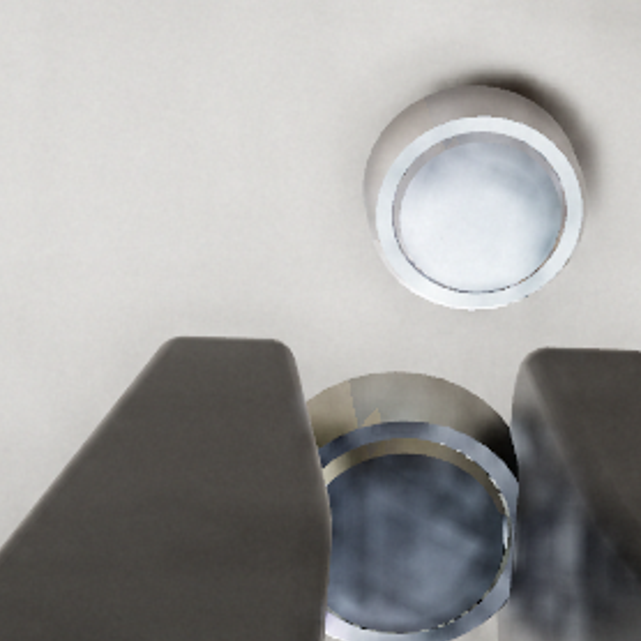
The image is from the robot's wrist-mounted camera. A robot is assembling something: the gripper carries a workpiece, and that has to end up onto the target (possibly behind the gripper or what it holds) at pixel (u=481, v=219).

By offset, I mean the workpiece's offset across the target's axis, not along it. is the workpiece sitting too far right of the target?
no
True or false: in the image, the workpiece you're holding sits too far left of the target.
True
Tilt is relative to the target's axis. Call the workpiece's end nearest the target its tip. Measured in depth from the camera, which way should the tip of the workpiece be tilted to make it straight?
Away from the camera
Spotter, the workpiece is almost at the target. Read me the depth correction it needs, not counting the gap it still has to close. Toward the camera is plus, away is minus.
-3 mm
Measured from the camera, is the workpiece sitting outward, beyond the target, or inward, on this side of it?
Inward
